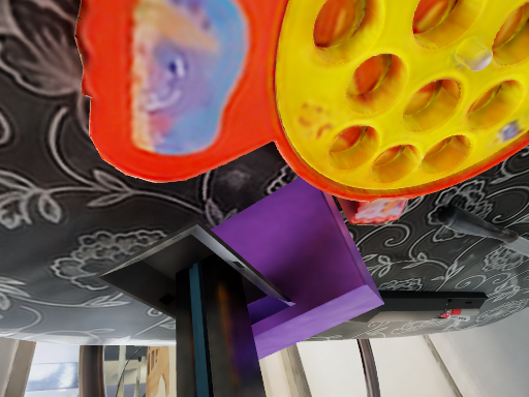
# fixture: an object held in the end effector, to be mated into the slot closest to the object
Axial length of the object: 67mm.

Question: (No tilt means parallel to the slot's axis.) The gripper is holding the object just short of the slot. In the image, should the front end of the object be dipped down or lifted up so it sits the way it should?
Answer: up
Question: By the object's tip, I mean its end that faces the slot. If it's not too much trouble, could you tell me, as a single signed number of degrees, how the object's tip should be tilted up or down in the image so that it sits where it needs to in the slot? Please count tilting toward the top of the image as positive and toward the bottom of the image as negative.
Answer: +4°
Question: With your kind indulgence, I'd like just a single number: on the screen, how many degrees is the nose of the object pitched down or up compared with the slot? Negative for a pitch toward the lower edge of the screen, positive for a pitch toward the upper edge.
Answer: -4°
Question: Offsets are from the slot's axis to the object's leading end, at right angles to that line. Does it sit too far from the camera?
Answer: Yes.
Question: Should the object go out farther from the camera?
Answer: No
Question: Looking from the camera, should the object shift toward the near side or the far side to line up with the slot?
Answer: Near side
